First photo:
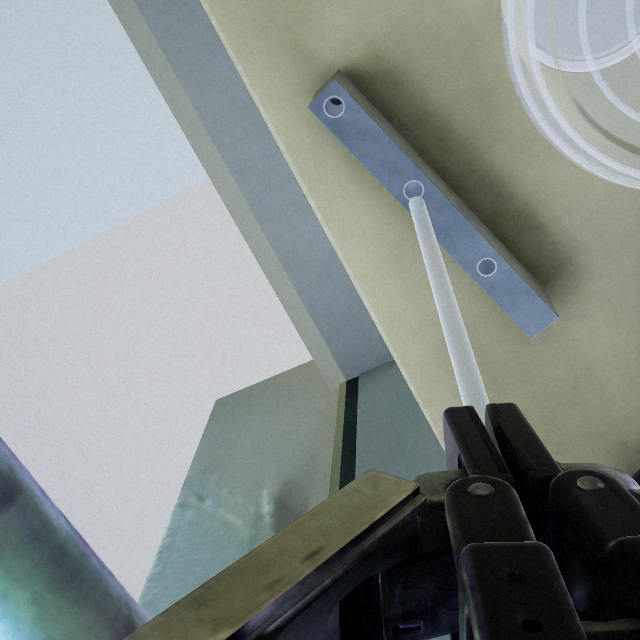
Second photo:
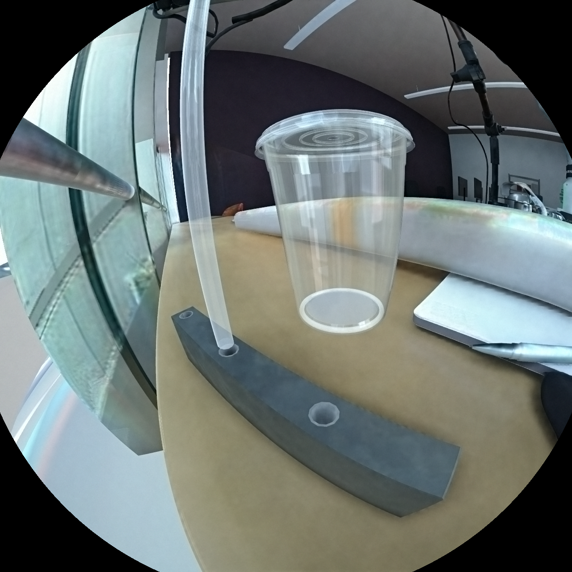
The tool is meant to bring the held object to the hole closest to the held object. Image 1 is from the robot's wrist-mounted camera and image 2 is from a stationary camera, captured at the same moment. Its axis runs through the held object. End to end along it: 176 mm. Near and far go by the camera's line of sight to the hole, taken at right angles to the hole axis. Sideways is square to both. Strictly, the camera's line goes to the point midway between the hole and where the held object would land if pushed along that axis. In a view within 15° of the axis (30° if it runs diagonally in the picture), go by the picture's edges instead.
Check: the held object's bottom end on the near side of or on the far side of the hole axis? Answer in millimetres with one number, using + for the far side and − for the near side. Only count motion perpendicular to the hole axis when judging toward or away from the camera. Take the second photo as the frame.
-3.5
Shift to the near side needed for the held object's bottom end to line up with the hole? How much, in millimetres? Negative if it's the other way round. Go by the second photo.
-3.5
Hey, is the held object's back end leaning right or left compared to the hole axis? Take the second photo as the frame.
right
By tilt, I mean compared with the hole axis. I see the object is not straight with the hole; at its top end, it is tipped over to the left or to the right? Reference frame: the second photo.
It is tipped to the right.
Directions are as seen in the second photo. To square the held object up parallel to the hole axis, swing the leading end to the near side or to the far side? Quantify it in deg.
near side, 7 degrees
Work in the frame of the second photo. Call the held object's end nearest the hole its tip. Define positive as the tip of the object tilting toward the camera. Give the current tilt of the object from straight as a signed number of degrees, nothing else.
-7
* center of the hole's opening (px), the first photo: [413, 190]
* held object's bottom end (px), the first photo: [416, 203]
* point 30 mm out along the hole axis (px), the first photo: [417, 214]
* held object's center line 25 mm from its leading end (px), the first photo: [424, 231]
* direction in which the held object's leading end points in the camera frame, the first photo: [0.00, -0.52, 0.85]
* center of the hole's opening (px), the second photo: [228, 350]
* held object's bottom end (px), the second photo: [225, 343]
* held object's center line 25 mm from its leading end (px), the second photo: [210, 279]
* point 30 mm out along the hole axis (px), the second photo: [208, 275]
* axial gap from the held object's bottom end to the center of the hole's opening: 5.8 mm
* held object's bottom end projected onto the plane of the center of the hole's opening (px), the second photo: [229, 355]
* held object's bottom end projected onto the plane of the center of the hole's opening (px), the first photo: [415, 199]
